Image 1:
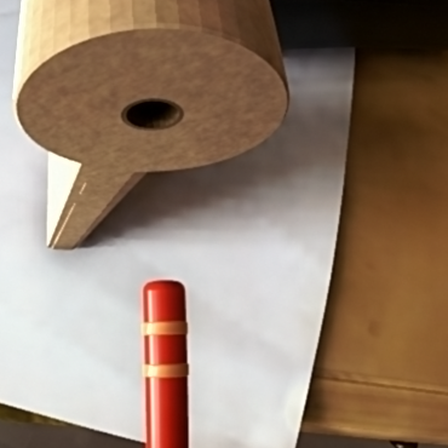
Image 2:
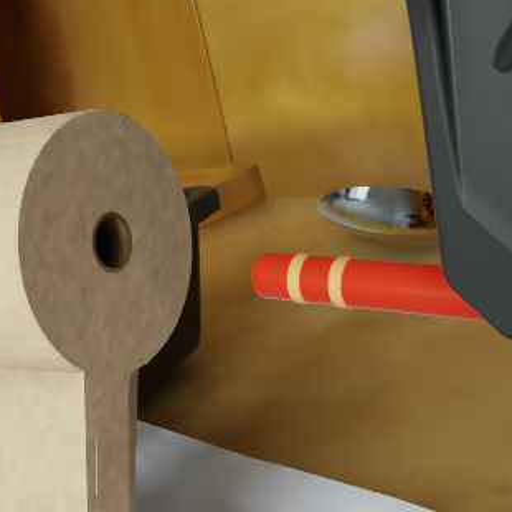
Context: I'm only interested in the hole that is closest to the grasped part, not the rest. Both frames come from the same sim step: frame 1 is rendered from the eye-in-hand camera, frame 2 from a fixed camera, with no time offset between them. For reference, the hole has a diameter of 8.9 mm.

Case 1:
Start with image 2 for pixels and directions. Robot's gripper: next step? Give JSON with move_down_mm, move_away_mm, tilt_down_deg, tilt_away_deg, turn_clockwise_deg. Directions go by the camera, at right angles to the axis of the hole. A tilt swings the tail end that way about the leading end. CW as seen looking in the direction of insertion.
{"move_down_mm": -6.0, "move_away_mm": -2.7, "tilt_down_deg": -5, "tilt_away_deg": -2, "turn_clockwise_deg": 0}

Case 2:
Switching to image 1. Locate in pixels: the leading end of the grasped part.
(163, 281)

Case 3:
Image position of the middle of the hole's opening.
(152, 115)

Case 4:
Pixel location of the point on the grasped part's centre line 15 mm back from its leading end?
(166, 372)

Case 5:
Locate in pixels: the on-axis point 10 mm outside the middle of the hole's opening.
(155, 166)

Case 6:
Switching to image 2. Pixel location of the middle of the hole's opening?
(112, 242)

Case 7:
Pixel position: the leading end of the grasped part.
(260, 274)

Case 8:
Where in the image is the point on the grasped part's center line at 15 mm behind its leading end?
(348, 282)

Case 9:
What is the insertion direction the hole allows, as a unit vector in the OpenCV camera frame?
[-0.73, 0.07, 0.68]

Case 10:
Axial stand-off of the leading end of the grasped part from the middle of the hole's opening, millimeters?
28.0 mm

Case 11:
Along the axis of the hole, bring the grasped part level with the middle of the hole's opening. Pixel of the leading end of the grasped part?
(123, 276)

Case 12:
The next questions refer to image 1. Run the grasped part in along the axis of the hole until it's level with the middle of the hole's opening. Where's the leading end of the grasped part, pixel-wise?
(156, 133)

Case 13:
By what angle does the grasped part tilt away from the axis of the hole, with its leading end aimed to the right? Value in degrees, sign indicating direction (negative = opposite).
0

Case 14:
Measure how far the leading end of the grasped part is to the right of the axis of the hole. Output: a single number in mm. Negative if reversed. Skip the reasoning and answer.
0.6

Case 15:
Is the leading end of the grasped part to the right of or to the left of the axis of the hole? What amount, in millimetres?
right, 0.6 mm
